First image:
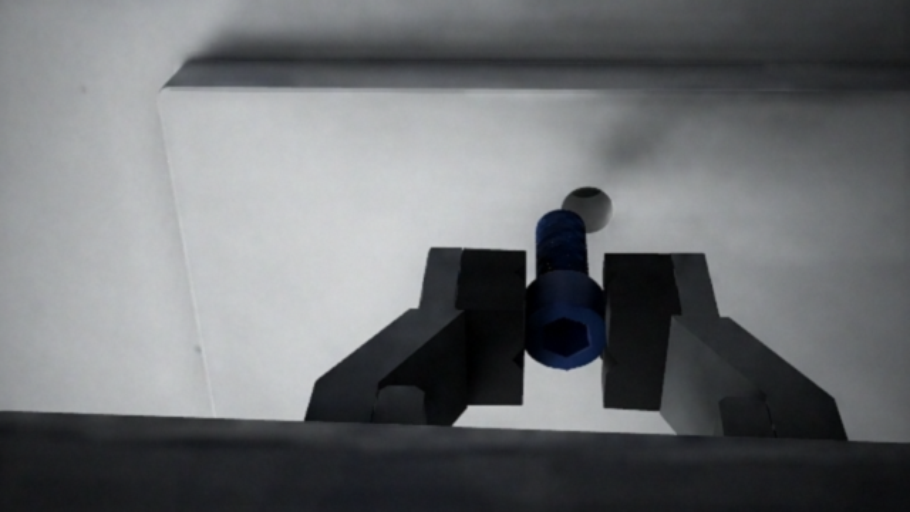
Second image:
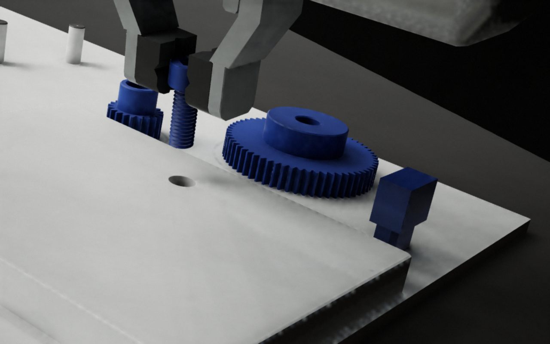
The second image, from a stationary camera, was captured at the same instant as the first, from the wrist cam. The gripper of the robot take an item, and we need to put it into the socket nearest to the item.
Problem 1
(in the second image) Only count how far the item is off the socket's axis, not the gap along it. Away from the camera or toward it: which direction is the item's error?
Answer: Away from the camera.
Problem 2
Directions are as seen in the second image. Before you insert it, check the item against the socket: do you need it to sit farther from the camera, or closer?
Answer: Closer
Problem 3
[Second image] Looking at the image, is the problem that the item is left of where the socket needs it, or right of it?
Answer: It's left of it.
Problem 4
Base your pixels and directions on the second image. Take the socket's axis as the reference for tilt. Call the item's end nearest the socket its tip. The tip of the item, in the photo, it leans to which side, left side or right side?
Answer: right
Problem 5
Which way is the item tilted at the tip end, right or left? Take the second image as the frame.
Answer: Right
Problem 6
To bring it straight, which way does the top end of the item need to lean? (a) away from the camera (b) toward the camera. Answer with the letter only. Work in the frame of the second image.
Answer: a
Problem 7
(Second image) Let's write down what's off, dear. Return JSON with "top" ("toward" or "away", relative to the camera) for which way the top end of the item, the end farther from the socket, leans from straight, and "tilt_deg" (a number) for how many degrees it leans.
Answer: {"top": "toward", "tilt_deg": 5}
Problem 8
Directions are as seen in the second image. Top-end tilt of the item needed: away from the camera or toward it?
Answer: The top end needs tilting 5° away from the camera.
